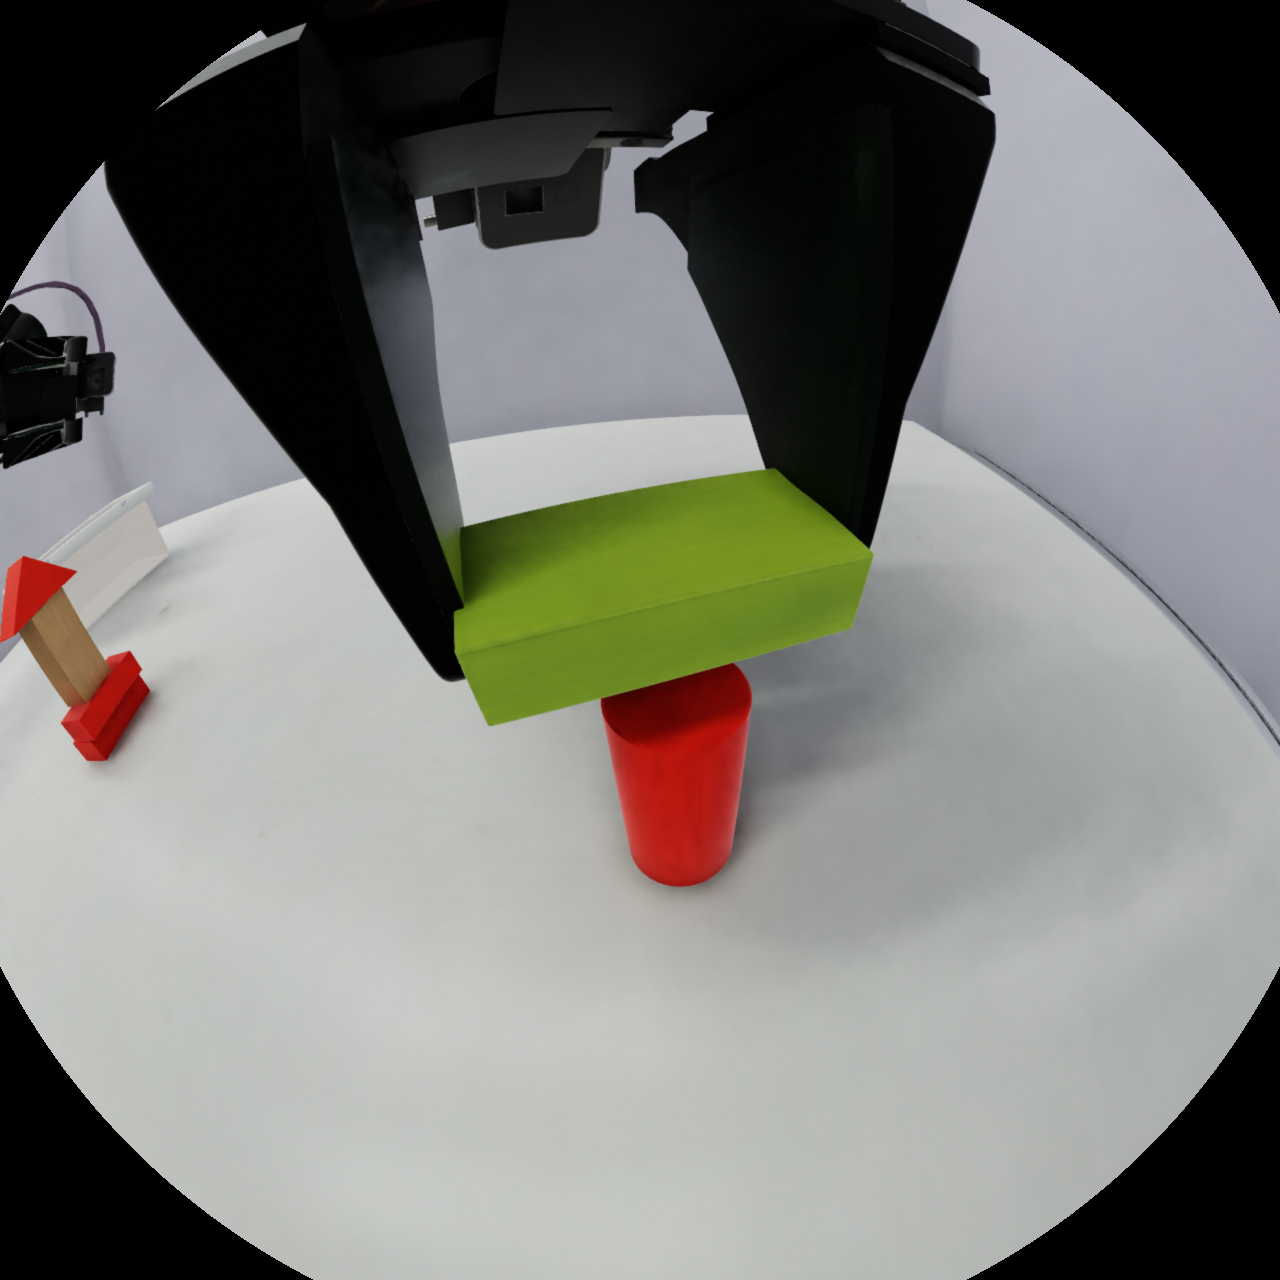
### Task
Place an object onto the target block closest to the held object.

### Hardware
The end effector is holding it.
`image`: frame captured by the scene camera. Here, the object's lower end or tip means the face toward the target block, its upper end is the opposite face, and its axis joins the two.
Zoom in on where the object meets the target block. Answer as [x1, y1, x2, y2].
[370, 370, 890, 890]
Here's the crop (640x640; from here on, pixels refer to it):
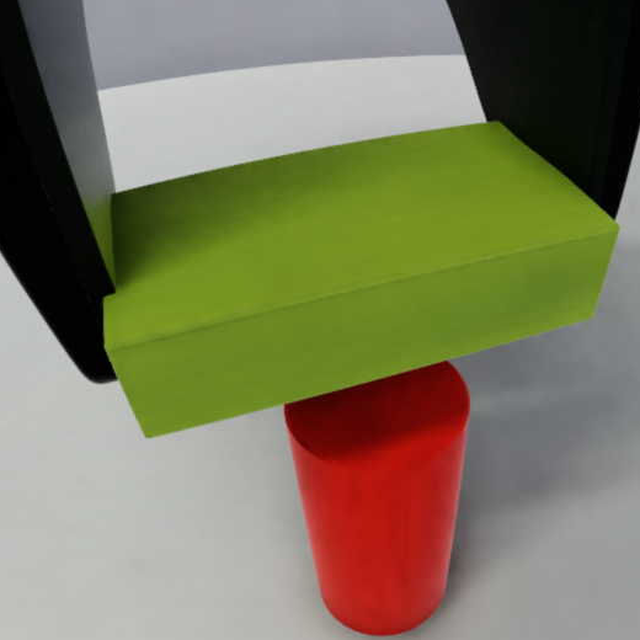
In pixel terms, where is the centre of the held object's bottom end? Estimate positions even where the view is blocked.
[351, 298]
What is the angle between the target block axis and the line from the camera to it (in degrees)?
45°
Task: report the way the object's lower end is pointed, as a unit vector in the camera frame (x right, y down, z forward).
[0.05, 0.71, 0.70]
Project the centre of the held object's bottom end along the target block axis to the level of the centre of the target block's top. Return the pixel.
[358, 396]
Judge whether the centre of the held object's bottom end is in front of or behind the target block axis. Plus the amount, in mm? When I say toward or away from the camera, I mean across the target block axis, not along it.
behind, 0.1 mm
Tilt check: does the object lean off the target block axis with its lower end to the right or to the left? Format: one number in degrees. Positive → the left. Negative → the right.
2
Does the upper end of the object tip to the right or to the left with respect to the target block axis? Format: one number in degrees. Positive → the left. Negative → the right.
-2
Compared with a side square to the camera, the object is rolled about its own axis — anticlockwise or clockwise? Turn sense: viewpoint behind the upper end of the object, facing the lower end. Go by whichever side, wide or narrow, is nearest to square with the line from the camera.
anticlockwise
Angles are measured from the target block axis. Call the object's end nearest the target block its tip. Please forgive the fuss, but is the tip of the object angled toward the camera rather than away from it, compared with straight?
No
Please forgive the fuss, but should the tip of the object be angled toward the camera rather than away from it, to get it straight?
Yes
